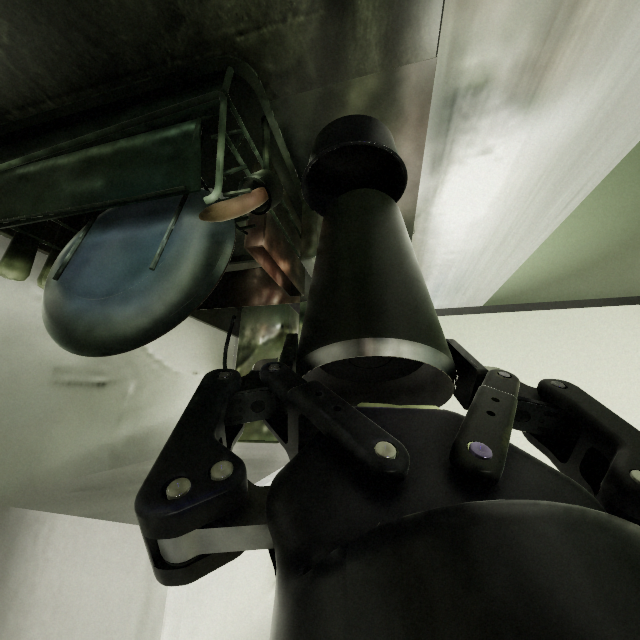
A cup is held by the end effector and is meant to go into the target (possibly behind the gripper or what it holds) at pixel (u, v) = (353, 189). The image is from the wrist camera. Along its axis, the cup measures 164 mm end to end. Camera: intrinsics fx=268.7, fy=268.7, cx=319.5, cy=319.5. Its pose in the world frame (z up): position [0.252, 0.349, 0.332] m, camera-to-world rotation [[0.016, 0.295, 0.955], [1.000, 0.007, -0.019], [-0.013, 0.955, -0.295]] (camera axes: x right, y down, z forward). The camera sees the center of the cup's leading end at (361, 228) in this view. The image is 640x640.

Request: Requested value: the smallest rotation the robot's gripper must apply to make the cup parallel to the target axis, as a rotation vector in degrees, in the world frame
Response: [-2, 23, 0]
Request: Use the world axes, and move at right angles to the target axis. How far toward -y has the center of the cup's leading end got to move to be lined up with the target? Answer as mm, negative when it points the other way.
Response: 9.6
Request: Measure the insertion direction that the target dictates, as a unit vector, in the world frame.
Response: [0.00, 0.00, -1.00]
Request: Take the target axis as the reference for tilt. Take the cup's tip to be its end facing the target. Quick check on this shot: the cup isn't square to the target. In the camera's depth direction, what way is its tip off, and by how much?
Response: Away from the camera, 23°
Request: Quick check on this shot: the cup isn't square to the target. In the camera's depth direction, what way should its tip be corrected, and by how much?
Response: Toward the camera, 23°
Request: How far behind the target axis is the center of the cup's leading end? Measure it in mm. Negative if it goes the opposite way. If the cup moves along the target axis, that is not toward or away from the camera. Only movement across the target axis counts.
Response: 27.5
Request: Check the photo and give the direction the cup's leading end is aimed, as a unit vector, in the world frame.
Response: [0.39, 0.04, -0.92]
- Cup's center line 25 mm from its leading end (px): (362, 244)
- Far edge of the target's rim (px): (354, 221)
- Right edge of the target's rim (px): (404, 184)
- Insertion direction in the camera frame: [0.01, -0.96, 0.29]
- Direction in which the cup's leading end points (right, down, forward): [0.06, -0.77, 0.64]
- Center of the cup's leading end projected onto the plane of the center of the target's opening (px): (360, 211)
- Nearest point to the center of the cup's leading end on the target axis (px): (353, 207)
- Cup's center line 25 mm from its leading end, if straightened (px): (362, 252)
